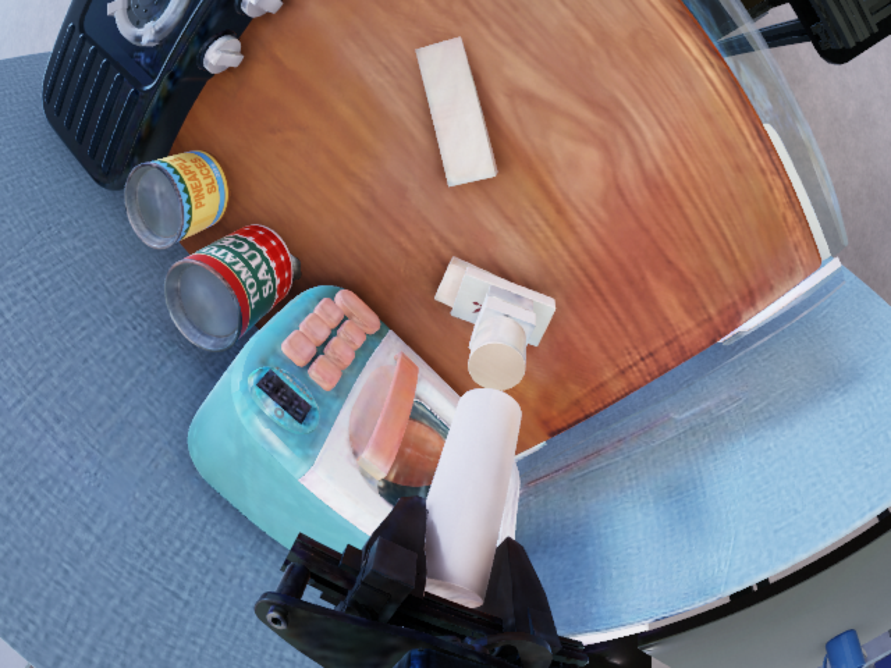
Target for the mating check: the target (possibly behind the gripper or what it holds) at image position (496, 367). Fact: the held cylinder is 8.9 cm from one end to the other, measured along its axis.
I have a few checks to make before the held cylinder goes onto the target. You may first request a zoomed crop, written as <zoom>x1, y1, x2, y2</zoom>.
<zoom>300, 258, 710, 668</zoom>
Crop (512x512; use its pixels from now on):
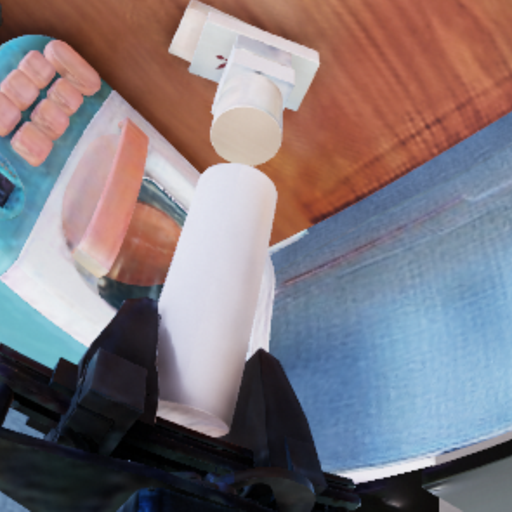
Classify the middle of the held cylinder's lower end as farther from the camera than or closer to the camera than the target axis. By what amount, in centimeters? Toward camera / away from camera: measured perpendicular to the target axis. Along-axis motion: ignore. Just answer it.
0.45 cm farther
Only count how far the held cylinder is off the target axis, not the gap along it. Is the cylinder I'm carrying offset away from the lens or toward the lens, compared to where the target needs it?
It's offset away from the lens.
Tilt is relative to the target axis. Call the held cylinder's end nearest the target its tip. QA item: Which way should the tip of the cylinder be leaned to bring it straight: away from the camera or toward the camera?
The tip should be leaned 9° away from the camera.
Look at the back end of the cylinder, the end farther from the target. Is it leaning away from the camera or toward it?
Away
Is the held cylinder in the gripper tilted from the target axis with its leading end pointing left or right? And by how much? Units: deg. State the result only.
4 deg right
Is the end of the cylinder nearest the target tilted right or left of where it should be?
right
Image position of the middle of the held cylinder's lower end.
(237, 191)
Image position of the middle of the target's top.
(245, 137)
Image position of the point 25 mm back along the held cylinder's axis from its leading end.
(223, 244)
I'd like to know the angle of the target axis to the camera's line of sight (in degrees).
33
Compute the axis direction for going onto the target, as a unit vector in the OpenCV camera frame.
[0.18, -0.48, 0.86]
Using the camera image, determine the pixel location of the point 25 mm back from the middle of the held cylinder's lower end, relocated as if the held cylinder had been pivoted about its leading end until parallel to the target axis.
(229, 237)
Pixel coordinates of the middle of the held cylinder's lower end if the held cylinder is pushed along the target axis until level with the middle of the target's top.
(244, 146)
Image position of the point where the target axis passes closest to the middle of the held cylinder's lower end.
(239, 182)
